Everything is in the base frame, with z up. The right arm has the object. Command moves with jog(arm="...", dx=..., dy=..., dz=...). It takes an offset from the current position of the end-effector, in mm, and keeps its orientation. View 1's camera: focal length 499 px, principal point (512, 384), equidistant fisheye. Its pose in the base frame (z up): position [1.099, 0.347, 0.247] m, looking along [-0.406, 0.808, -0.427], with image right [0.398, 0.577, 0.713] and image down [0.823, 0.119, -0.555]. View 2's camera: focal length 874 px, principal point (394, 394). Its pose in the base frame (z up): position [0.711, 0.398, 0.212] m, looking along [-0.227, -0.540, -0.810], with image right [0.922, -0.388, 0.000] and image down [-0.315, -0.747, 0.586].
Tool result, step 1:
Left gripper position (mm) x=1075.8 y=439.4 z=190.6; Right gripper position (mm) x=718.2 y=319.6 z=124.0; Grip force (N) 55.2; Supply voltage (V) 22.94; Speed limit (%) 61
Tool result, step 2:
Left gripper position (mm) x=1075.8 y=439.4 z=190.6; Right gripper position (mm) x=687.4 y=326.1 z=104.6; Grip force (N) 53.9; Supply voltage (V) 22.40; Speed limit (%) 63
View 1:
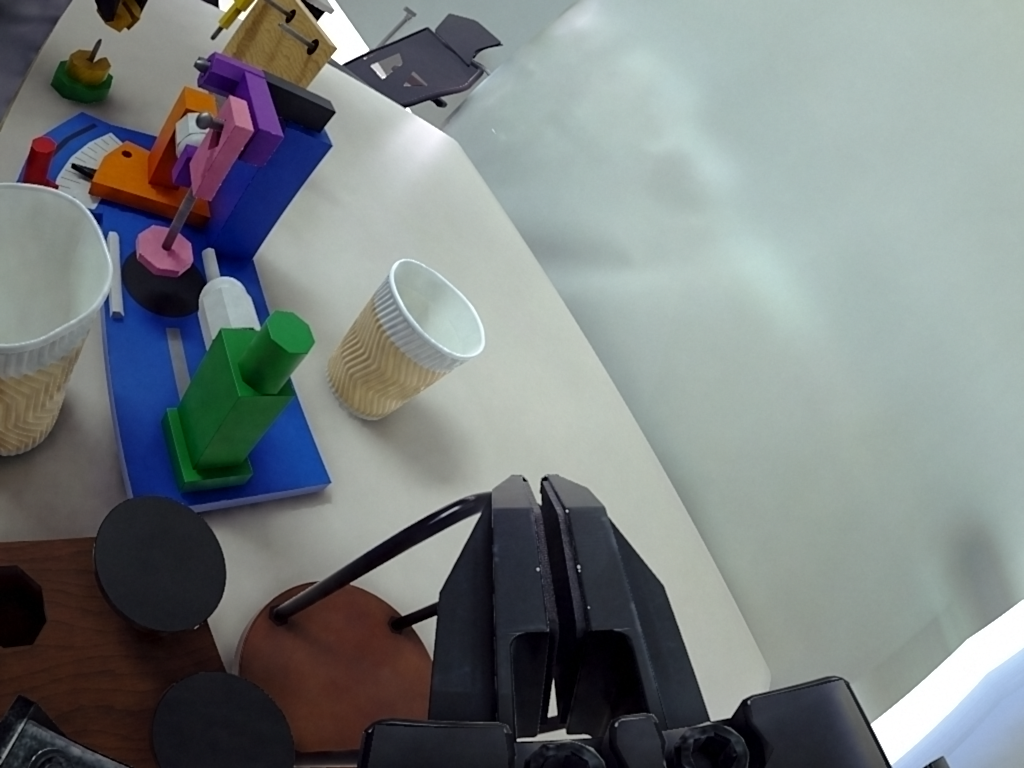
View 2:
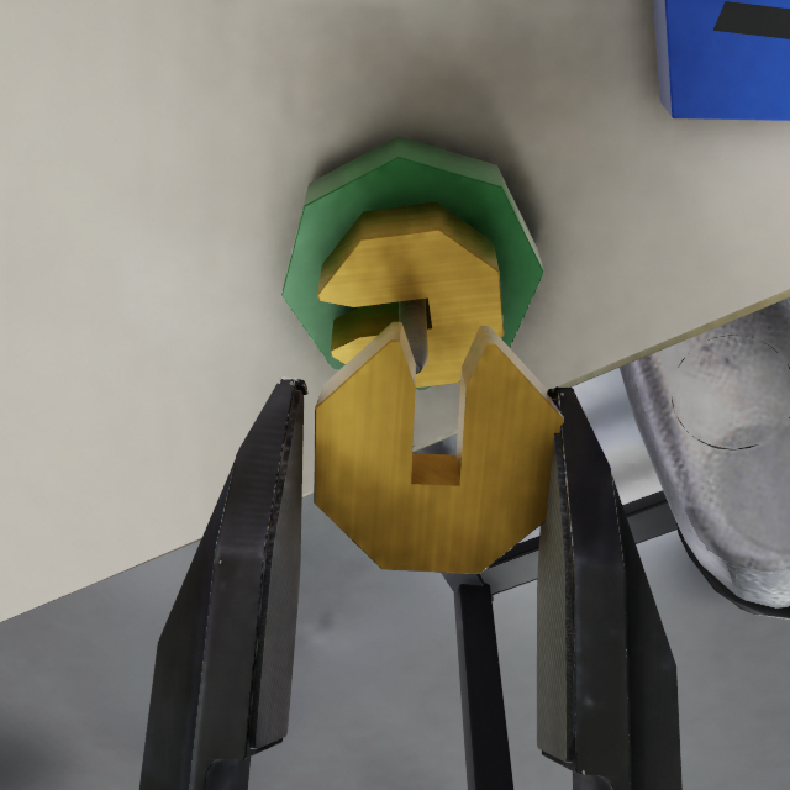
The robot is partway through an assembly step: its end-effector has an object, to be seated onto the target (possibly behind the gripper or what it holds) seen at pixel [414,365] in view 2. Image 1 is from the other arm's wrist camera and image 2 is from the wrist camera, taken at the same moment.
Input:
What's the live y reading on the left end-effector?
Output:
439.4
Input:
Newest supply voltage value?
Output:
22.40 V
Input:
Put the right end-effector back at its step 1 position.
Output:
jog(arm="right", dx=30.8, dy=-6.5, dz=19.4)
